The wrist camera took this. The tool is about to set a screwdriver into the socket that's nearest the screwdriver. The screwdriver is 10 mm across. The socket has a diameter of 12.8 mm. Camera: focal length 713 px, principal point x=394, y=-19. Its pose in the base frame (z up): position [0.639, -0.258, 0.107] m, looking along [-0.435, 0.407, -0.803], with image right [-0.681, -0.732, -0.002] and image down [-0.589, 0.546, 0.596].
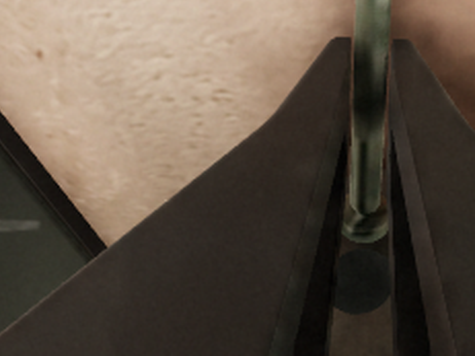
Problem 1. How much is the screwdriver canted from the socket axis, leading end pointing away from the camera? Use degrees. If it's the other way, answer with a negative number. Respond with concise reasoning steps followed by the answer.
If it were straight, the screwdriver would be seen about 36° from end-on
It's seen about 40° from end-on
Its back end leans 40 - 36 = 4° farther from the camera, so its leading end points closer to the camera
So: -4
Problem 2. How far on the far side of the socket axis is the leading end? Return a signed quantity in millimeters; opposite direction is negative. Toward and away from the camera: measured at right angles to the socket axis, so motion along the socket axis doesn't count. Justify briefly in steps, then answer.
Leading end at x=364, y=224, socket at x=359, y=280
Gap along the axis ≈ 2.4 mm
Pushed straight in, it lands at x=365, y=231
Its miss has a component of 45.7 px farther from the camera
Scale that way ≈ 4.7 px/mm
Offset = 45.7 / 4.7 = 9.7 mm
So: 9.7
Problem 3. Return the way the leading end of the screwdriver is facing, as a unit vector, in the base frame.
[-0.69, 0.71, 0.10]
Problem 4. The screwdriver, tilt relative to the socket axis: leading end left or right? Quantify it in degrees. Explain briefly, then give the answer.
Leading end at x=364, y=224
30 mm back along its center line: x=369, y=104
If it were straight, that would be at x=342, y=117
The difference has a component of 29.1 px right
At about 5.92 px/mm, that's 29.1 / 5.92 = 4.9 mm
Its back end leans asin(4.9 / 30) = 9° that way, so its leading end points left
So: left, 9 deg
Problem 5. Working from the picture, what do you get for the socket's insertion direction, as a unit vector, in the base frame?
[-0.79, 0.61, 0.00]
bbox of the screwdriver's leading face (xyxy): [337, 203, 390, 245]
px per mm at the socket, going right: 5.5
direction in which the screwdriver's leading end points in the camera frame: [-0.05, 0.86, 0.52]
